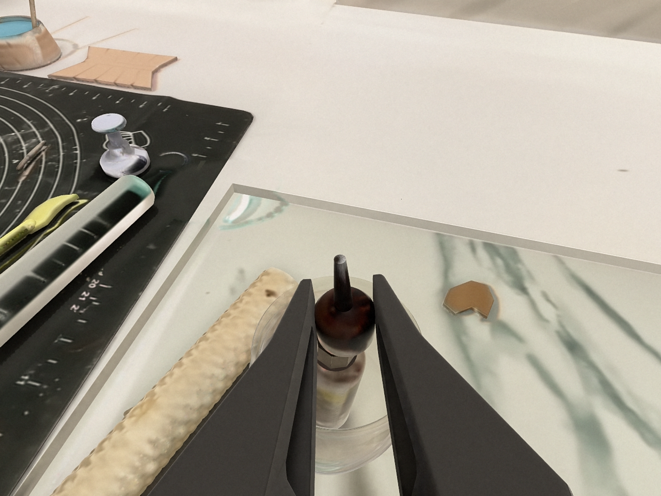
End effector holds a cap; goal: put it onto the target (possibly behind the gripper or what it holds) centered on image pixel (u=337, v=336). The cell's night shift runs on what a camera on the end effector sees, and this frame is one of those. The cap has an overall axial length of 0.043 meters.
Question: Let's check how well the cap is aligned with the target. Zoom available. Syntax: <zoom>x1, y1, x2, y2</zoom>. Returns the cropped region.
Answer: <zoom>240, 220, 410, 390</zoom>
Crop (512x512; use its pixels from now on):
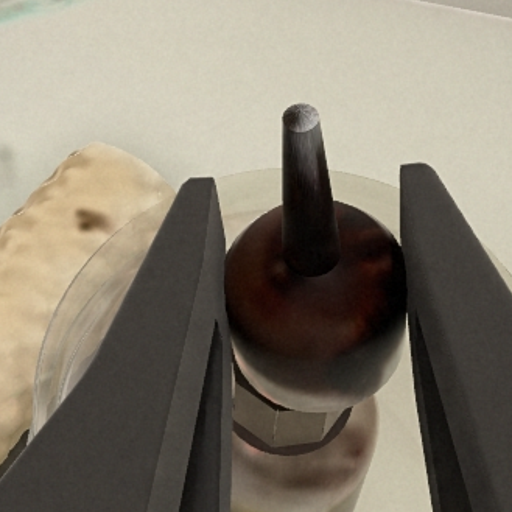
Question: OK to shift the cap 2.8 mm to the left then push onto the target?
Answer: No. Tilt the cap's tail end 7° to the right and 2° away from the viewer, pivoting on its leading end. Then make that move, and push it straight on.
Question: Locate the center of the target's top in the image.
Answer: [292, 351]
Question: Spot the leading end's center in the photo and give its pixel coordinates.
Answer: [318, 335]
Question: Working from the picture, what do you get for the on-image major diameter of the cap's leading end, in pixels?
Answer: 173
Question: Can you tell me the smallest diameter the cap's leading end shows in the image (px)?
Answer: 156
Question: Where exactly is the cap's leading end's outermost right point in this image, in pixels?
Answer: [405, 345]
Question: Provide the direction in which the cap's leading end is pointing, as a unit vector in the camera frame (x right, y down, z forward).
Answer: [0.07, 0.63, 0.77]
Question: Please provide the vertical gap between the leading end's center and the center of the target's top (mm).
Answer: 4.4
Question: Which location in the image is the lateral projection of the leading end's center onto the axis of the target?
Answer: [295, 334]
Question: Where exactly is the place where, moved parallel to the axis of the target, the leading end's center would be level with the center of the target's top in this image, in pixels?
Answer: [315, 353]
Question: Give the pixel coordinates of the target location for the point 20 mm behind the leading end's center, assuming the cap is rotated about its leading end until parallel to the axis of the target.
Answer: [334, 244]
